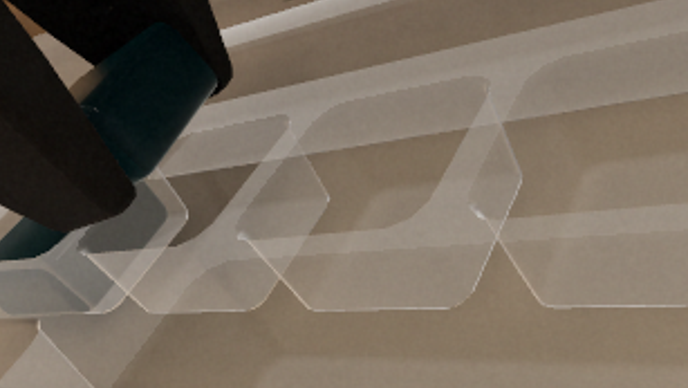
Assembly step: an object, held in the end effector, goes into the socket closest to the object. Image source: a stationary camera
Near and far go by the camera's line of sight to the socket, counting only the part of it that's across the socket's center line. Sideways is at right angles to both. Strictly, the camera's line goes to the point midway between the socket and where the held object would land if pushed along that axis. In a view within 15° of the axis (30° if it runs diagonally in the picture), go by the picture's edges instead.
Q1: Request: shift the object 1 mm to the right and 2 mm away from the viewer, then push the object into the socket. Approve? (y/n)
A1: No. That move goes the wrong way. Tilt the object's rear end 8° to the right and 7° toward the viewer, pivoting on its bottom. Turn it 9° clockwise, as seen from its rear end. Move the object 1 mm to the right and 2 mm toward the viewer. Then guide it straight in.
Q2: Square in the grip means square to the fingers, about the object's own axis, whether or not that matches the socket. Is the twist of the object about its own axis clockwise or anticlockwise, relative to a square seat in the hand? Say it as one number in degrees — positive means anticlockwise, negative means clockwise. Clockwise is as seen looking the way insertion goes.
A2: 11
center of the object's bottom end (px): (143, 152)
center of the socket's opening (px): (183, 182)
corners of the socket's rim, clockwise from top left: (175, 137), (298, 112), (195, 243), (67, 254)
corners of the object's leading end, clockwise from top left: (136, 131), (232, 71), (152, 180), (50, 236)
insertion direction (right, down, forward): [0.43, 0.74, 0.51]
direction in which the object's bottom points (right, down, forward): [0.59, 0.68, 0.44]
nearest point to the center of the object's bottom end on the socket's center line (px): (157, 149)
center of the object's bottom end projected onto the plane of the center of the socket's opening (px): (169, 184)
